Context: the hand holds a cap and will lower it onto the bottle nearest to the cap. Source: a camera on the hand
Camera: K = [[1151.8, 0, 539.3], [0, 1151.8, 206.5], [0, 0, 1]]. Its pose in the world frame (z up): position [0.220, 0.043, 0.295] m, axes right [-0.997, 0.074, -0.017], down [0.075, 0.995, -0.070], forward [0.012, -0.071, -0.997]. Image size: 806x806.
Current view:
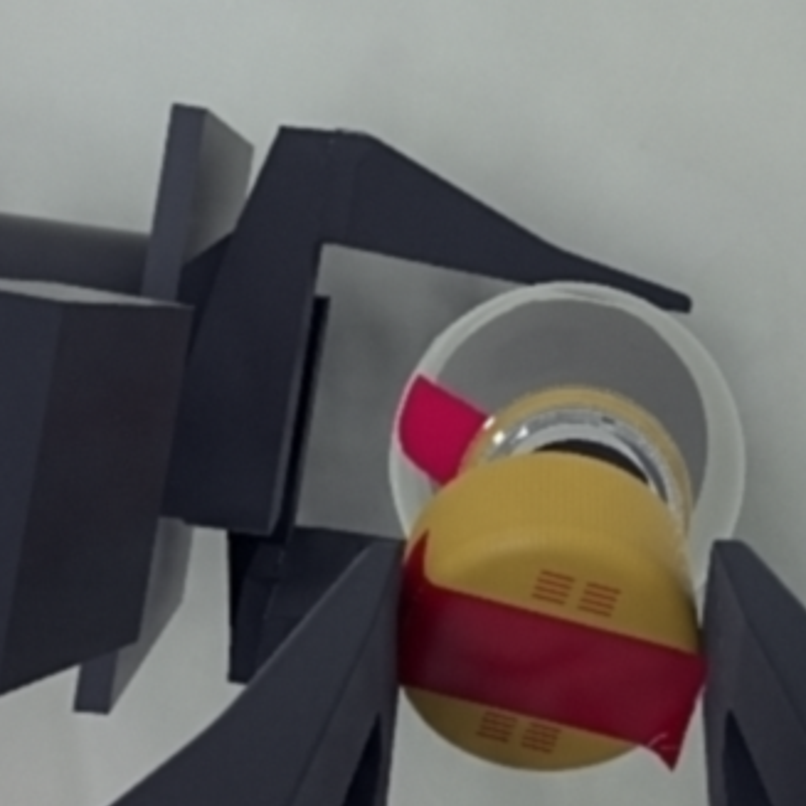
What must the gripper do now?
Swing the cap's back end 25.9° toward the top of the picture, pivoting on its leading end. Shift the cap 0.0033 m right. Then guide it straight on.
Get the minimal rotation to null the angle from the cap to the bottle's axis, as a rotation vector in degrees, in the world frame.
[26, -1, 0]
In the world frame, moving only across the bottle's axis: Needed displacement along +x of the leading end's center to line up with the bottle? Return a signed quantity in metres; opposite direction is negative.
-0.0033
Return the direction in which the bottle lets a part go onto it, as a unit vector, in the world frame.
[0.00, 0.00, -1.00]
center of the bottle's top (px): [575, 529]
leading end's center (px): [546, 572]
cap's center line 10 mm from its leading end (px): [546, 642]
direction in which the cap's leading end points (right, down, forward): [0.01, -0.37, 0.93]
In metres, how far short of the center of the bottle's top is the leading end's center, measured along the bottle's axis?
Unclear from nearly end-on: roughly 0.0070 to 0.0230 m. A side view would help.
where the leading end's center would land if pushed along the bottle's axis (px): [548, 531]
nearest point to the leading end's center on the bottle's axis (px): [578, 570]
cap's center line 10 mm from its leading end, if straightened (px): [545, 598]
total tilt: 25.9°
